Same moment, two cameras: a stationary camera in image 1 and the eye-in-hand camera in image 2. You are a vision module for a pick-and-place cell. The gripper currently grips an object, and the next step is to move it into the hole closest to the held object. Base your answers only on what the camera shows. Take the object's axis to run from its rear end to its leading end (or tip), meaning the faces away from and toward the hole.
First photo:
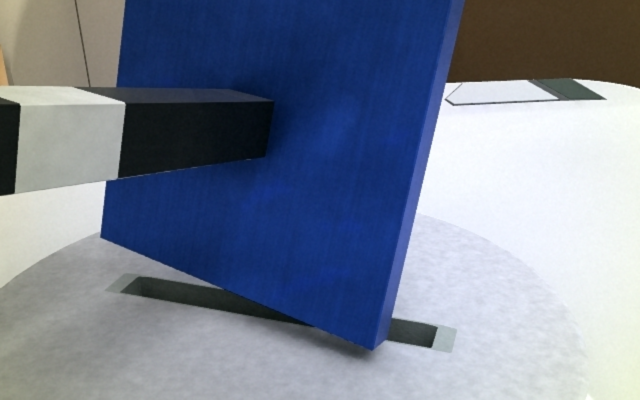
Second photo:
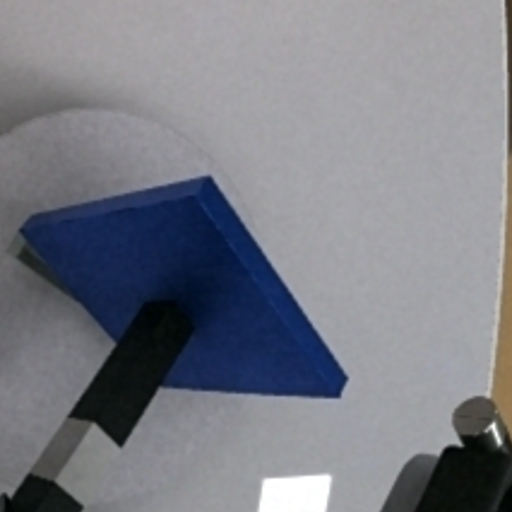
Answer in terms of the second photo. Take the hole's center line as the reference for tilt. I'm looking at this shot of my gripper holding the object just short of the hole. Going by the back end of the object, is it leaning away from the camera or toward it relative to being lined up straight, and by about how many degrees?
Away from the camera, 11.9°

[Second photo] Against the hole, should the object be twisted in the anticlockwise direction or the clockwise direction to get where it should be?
anticlockwise

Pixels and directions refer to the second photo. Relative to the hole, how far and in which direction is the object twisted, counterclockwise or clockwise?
It's twisted 11.0° clockwise.

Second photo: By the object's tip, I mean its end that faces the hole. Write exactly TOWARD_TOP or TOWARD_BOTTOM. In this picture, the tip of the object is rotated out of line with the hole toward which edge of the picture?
TOWARD_BOTTOM

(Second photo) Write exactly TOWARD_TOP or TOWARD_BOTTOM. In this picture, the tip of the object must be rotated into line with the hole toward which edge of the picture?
TOWARD_TOP

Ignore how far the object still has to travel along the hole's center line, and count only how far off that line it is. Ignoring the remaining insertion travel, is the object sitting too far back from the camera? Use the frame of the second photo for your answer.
No.

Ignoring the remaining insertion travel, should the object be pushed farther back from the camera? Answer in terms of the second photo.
Yes.

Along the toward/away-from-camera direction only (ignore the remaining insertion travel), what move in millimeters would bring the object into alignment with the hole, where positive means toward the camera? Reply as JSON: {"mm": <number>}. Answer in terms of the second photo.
{"mm": -9.0}
